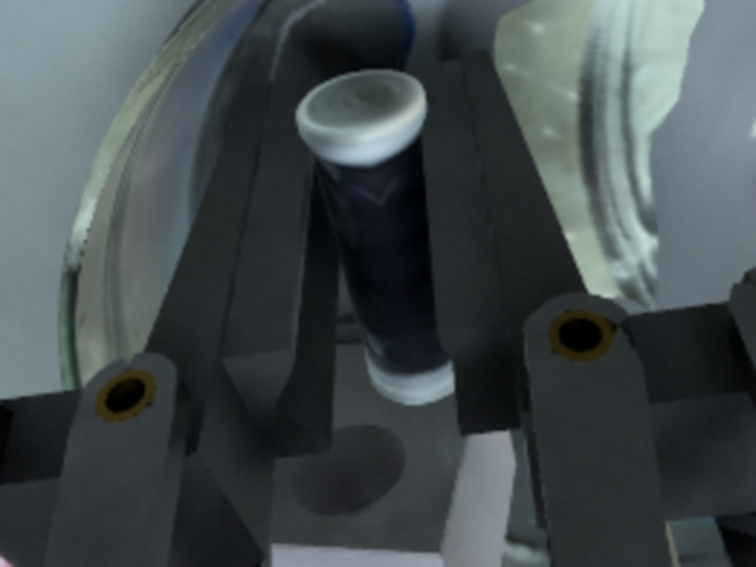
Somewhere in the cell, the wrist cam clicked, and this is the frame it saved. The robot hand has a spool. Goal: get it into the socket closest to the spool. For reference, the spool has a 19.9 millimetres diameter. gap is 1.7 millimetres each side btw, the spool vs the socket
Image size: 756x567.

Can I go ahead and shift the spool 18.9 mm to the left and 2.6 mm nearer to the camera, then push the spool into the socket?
No. Tilt the spool's rear end 12° further from the camera, pivoting on its leading end. Then make that move, and slide it straight in.

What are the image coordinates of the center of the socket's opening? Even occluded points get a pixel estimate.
[347, 466]

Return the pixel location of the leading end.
[421, 363]

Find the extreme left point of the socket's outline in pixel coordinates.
[288, 485]

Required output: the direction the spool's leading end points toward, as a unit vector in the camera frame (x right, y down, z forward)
[0.17, 0.81, 0.57]

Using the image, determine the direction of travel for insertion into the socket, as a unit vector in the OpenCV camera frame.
[0.20, 0.90, 0.38]

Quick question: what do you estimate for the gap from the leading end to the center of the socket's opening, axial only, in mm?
16.0 mm

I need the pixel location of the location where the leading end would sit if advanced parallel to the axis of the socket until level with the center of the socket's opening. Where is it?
[436, 428]

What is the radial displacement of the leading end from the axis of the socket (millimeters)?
19.0 mm

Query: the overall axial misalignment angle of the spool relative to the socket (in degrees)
12°
